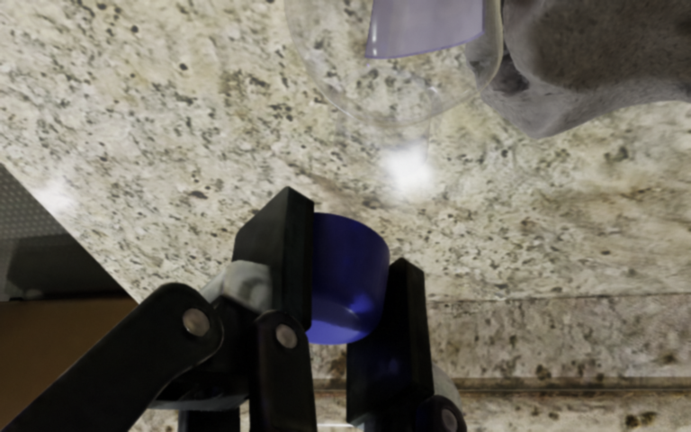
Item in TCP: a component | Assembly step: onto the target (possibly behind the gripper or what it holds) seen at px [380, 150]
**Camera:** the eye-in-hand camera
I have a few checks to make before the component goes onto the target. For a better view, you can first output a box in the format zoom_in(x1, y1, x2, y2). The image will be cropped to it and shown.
zoom_in(170, 60, 500, 390)
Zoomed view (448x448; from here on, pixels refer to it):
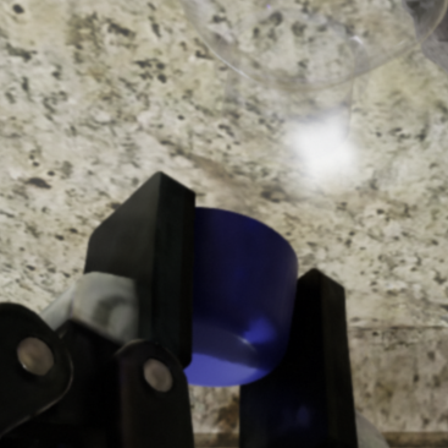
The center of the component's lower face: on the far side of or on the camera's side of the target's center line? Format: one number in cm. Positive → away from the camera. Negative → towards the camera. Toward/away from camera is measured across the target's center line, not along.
0.59
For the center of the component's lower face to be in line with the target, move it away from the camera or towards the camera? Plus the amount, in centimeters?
Towards, 0.59 cm
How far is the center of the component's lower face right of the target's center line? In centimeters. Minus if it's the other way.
-0.96
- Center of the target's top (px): (284, 122)
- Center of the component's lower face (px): (213, 257)
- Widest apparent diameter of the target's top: 130 px
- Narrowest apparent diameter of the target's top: 87 px
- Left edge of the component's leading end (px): (129, 243)
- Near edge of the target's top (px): (293, 76)
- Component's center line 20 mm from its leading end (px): (195, 354)
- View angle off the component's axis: 57°
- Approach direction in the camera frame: [0.12, -0.80, 0.59]
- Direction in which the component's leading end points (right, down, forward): [0.14, -0.80, 0.59]
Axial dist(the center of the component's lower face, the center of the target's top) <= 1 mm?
No
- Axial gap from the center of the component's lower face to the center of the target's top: 2.96 cm
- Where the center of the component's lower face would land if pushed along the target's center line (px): (234, 134)
